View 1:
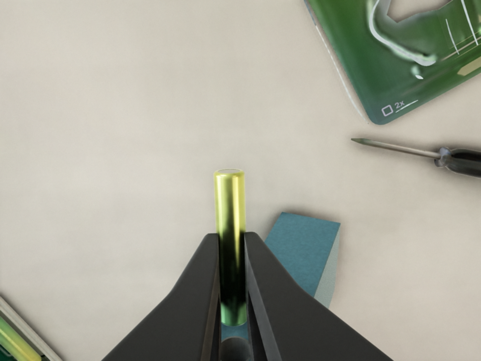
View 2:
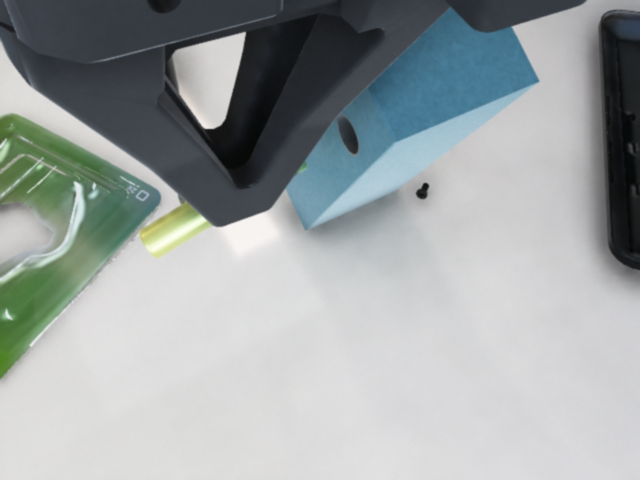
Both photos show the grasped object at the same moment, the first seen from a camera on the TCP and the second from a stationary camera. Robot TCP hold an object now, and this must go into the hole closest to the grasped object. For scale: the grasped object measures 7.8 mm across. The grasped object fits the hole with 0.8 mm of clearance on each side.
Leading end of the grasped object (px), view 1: (233, 322)
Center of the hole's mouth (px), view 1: (234, 350)
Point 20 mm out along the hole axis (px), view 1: (230, 298)
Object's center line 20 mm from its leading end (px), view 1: (231, 252)
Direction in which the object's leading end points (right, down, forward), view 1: [0.03, 0.98, 0.21]
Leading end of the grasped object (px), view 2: (302, 151)
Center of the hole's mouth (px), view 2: (348, 135)
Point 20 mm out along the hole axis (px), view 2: (271, 166)
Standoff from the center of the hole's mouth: 11.8 mm
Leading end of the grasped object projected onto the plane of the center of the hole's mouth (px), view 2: (347, 132)
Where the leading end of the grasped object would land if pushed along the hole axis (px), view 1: (235, 351)
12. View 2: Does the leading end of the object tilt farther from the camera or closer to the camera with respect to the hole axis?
Closer
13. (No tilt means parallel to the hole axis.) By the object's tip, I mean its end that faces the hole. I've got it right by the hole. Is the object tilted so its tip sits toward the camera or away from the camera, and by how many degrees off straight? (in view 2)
Tip toward the camera, 13.9°
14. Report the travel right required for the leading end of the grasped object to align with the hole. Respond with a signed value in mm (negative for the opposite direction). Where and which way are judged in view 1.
-0.4
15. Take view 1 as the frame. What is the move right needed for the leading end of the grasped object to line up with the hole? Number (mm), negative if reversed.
-0.4
